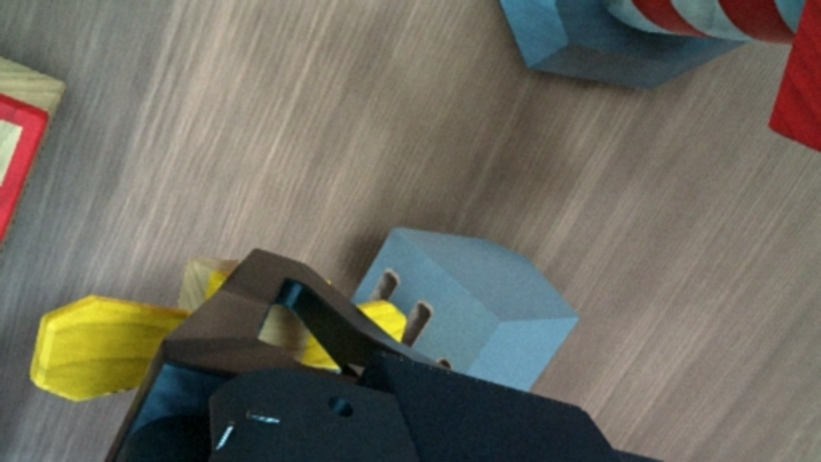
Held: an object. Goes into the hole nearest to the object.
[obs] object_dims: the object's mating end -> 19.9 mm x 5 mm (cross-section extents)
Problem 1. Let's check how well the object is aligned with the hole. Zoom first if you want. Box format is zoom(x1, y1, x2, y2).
zoom(200, 192, 470, 462)
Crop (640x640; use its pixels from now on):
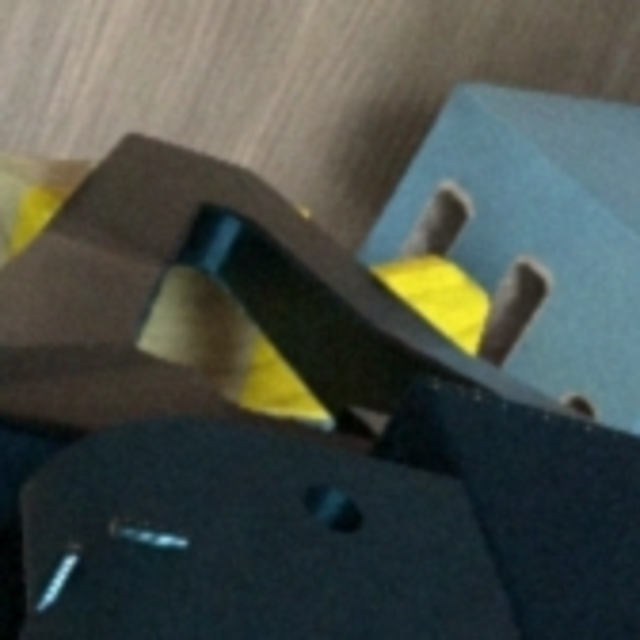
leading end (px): (467, 340)
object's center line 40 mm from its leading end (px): (204, 350)
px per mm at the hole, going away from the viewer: 6.7
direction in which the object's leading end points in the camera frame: [0.65, 0.09, 0.76]
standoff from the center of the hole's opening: 3 mm
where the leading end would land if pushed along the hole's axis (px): (481, 339)

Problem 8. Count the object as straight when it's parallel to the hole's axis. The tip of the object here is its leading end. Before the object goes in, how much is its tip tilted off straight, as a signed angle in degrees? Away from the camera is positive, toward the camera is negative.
-4°

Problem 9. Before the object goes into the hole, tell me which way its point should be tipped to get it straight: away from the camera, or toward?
Away

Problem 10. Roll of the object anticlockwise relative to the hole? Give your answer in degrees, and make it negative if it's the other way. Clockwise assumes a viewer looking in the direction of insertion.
18

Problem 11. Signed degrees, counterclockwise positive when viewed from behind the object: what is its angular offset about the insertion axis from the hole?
+18

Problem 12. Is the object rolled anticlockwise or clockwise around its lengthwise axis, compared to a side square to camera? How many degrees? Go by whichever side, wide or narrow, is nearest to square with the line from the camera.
clockwise, 23 degrees

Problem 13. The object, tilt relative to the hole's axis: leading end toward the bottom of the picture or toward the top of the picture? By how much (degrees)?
down, 1 degree

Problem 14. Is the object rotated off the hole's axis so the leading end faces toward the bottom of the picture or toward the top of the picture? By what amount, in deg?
down, 1 degree

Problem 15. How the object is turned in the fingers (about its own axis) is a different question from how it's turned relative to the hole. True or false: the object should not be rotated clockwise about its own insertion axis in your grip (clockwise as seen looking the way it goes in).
False

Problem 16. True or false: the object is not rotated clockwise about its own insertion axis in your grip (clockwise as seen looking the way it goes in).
True
